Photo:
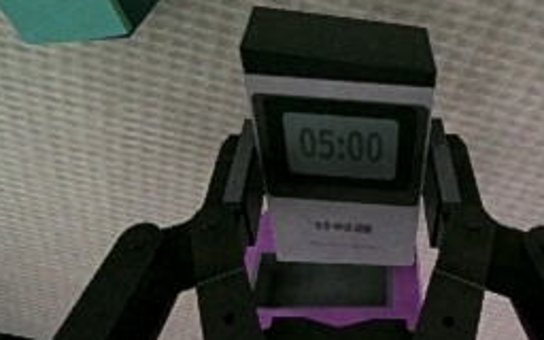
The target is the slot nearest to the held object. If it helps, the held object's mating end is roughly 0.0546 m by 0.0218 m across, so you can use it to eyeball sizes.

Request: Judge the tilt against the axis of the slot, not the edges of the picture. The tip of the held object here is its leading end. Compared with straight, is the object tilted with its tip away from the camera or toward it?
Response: It's tilted with its tip away from the camera.
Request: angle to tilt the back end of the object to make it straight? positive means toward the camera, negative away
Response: -5.5°
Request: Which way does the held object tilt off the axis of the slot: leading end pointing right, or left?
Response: left
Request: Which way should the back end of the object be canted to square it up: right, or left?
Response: It should be canted left.
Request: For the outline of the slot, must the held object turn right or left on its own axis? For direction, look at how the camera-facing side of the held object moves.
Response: left
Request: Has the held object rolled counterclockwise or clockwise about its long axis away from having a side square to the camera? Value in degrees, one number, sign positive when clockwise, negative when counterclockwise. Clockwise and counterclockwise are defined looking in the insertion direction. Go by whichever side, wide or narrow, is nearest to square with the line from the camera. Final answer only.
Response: -1.3
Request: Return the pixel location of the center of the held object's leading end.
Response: (344, 239)
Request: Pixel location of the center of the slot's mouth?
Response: (319, 277)
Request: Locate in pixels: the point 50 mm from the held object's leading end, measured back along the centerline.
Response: (347, 157)
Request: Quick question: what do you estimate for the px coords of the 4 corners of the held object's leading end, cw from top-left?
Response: (282, 214), (407, 219), (412, 266), (276, 261)
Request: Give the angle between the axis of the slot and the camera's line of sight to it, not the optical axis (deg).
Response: 33.5°
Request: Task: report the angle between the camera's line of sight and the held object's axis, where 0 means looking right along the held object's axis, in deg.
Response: 33.0°
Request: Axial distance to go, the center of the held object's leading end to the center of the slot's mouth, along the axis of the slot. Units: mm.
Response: 20 mm
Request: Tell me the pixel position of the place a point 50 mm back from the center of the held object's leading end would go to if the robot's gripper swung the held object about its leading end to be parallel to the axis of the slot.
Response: (319, 154)
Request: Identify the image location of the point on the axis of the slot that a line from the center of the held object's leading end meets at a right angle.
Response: (309, 250)
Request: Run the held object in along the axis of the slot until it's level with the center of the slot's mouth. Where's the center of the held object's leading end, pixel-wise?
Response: (353, 267)
